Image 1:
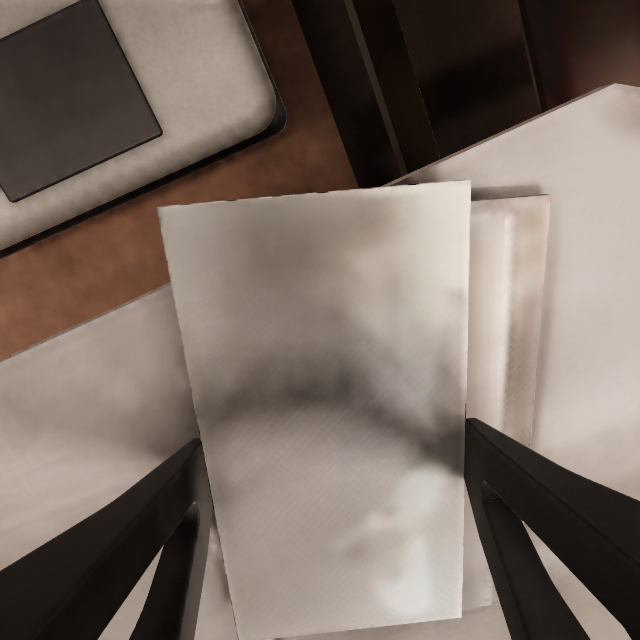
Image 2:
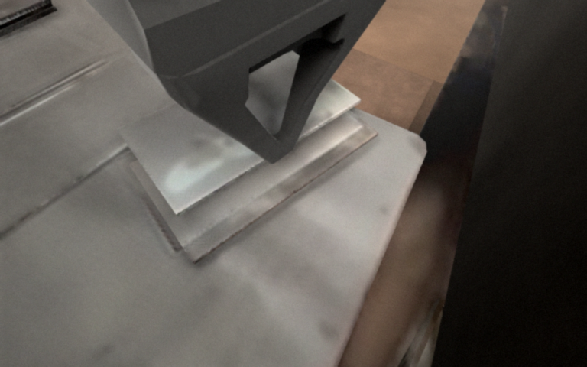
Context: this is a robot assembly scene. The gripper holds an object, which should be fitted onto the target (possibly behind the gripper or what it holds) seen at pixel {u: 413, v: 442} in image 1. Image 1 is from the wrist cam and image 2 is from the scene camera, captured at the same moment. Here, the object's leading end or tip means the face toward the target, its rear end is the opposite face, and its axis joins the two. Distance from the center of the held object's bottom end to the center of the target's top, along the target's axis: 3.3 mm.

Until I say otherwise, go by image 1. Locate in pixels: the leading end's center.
(335, 441)

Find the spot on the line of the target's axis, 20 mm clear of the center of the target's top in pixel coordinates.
(437, 495)

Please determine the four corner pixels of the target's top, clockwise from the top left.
(264, 216), (553, 193), (519, 602), (307, 628)

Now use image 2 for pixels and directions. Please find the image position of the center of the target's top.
(263, 146)

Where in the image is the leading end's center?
(248, 116)

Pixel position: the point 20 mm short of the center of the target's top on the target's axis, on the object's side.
(262, 118)

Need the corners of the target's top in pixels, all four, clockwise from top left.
(127, 163), (306, 75), (379, 132), (192, 263)

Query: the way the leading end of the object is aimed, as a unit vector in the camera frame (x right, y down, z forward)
[-0.05, 0.54, 0.84]

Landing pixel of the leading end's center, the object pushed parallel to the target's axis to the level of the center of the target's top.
(248, 121)

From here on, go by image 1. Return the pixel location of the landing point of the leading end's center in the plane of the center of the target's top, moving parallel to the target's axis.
(333, 434)

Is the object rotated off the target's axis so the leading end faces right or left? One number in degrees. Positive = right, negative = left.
+1

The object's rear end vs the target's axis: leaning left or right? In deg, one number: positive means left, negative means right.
+1

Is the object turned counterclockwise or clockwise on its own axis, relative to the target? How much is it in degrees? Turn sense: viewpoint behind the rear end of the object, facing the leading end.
counterclockwise, 1°

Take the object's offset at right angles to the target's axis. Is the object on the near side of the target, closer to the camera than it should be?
Yes

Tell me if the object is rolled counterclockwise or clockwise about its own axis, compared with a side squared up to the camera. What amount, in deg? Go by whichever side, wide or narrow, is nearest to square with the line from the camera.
clockwise, 3°

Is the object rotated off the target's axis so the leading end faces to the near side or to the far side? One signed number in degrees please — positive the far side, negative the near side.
0

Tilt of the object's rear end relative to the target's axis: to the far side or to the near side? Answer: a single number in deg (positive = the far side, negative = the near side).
0

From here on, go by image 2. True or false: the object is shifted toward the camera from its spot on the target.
False

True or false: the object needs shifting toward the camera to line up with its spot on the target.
True

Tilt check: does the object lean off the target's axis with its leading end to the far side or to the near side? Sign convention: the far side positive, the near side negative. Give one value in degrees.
-1
